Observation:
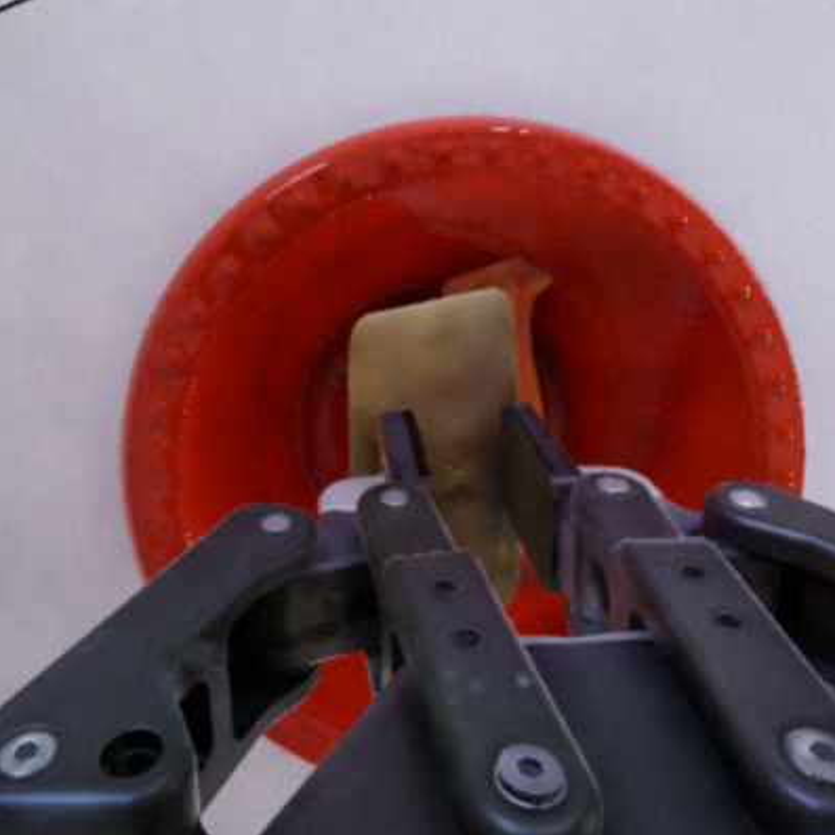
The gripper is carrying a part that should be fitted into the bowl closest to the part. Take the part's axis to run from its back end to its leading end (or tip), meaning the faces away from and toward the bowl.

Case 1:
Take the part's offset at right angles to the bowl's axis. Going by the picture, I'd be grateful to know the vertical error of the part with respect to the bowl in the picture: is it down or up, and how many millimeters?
Up, 3.9 mm
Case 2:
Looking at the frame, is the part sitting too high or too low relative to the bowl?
Too high
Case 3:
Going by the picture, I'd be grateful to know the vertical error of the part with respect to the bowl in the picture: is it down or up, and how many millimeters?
Up, 3.9 mm
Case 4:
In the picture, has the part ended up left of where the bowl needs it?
Yes
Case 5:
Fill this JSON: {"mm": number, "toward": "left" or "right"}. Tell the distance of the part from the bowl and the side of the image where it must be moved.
{"mm": 9.6, "toward": "right"}
